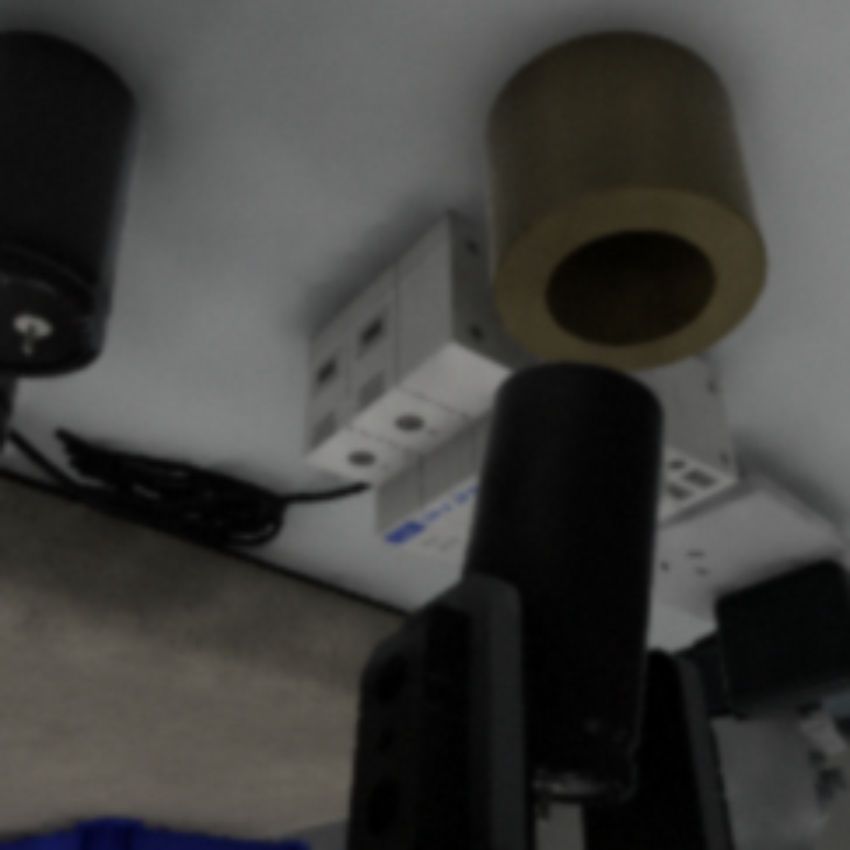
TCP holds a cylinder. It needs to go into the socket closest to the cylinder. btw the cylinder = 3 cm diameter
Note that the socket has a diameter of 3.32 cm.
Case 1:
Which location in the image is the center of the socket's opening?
(630, 292)

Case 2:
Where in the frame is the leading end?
(580, 408)

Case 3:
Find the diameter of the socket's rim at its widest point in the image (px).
172

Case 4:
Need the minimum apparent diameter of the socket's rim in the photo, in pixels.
114

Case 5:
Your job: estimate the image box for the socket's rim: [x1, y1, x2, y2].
[544, 230, 715, 345]

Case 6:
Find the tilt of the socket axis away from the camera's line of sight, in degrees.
50

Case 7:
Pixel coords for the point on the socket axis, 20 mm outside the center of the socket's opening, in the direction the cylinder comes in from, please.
(642, 377)

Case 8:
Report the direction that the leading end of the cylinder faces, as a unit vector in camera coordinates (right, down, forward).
[0.10, -0.90, 0.42]

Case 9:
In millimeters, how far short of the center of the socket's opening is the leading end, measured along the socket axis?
30.2 mm

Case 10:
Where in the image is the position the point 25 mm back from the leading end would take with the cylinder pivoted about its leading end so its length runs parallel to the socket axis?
(593, 538)

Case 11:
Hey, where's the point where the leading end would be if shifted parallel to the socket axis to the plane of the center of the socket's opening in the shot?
(566, 273)

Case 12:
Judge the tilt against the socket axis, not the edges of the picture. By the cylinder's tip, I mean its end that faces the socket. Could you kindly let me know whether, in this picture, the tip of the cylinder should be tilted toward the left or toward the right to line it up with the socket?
The tip should be tilted toward the left.

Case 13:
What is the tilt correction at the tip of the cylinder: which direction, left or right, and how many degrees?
Left, 11°

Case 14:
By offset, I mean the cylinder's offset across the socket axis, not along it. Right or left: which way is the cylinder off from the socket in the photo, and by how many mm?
Left, 11.7 mm

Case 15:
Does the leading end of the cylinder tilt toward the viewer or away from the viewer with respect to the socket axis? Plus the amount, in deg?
1 degree toward

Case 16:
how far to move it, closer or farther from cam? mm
farther, 7.8 mm

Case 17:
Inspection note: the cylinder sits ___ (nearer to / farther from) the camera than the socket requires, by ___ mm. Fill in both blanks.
Nearer to, 7.8 mm

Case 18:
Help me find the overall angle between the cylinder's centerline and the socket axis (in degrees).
11
